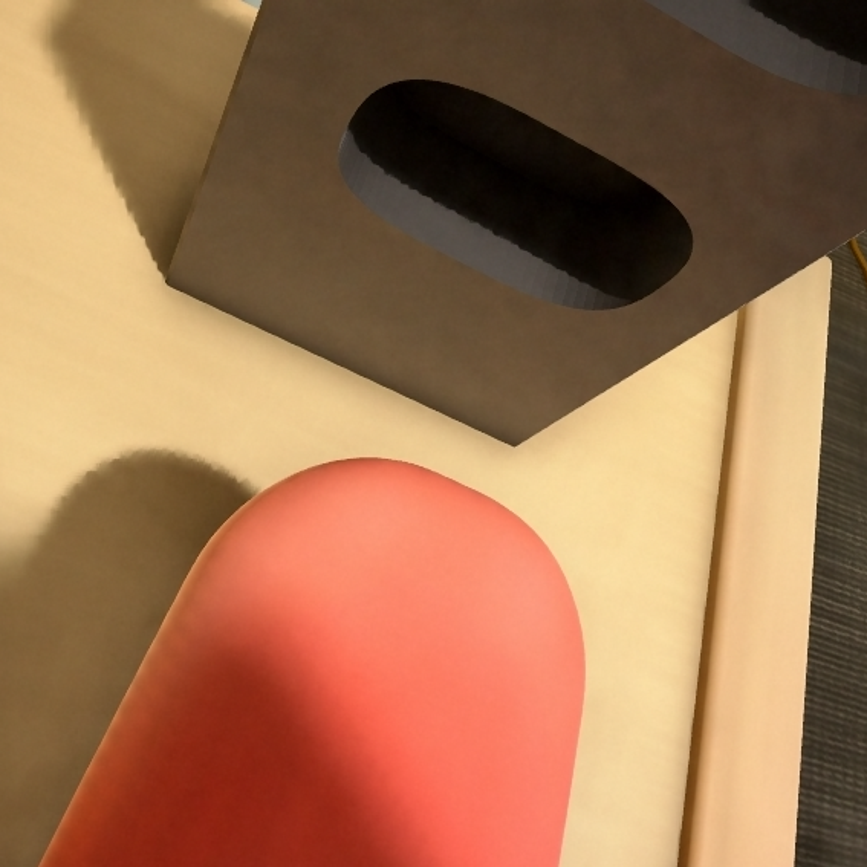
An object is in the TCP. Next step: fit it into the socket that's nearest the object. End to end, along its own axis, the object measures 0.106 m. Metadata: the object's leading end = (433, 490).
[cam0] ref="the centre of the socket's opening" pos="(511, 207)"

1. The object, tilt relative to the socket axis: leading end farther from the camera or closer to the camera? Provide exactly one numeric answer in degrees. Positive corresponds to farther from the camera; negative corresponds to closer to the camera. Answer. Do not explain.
-1
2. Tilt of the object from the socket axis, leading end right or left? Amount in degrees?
Right, 1°
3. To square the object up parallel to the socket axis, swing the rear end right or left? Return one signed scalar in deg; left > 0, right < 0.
-1
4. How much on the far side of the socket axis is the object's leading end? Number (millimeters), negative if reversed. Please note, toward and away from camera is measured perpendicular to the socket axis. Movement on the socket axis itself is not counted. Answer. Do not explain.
-3.2
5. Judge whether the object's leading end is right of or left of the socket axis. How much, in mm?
Right, 0.8 mm
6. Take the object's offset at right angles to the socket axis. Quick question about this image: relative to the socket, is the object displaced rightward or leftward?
It's displaced rightward.
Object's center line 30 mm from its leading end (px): (323, 832)
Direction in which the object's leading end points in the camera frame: [0.31, -0.86, 0.40]
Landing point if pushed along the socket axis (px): (524, 190)
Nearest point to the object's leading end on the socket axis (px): (421, 501)
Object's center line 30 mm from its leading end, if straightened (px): (330, 834)
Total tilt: 1°
